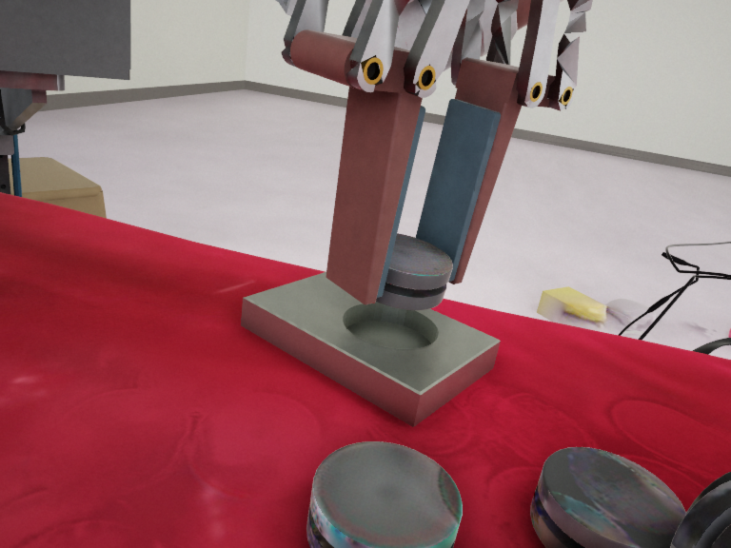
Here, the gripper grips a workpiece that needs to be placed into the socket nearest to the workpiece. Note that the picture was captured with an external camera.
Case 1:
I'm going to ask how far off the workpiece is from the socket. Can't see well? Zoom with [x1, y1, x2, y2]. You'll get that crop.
[280, 210, 480, 410]
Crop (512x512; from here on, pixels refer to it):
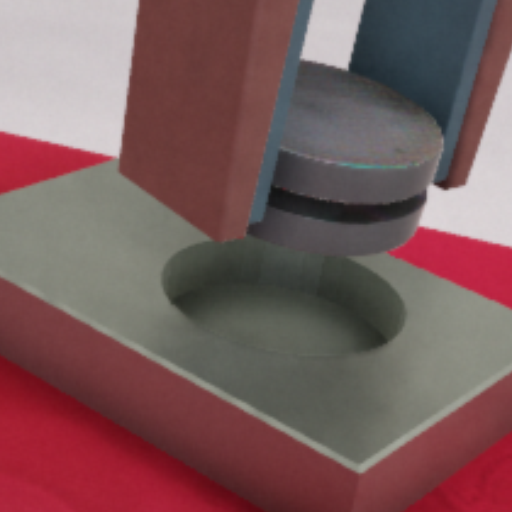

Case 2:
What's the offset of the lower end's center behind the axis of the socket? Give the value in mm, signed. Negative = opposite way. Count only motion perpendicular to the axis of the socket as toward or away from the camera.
0.4

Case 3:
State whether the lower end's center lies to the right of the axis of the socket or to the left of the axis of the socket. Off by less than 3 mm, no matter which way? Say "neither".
neither

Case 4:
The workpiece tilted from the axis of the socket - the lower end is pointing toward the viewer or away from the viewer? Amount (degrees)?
away, 3°

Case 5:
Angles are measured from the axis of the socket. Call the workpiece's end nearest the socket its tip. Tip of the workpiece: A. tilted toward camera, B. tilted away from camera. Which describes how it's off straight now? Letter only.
B

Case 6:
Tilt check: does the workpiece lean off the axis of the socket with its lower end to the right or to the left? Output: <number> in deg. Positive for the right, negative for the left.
-5

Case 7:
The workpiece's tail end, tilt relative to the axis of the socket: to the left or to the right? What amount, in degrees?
right, 5°

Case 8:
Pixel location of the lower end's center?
(298, 193)

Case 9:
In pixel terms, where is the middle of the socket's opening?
(283, 292)

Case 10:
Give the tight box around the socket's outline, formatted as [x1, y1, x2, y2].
[161, 237, 406, 355]

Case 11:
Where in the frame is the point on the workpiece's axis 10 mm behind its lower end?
(316, 127)

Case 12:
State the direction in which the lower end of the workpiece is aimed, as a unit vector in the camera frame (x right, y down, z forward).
[-0.22, 0.88, 0.43]

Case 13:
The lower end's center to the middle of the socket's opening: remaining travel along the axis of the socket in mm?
14.7 mm

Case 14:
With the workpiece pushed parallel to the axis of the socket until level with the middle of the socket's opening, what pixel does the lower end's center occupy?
(280, 290)

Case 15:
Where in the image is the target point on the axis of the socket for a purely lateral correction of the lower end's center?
(301, 195)

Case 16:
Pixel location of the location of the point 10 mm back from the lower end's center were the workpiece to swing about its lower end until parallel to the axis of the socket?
(310, 124)
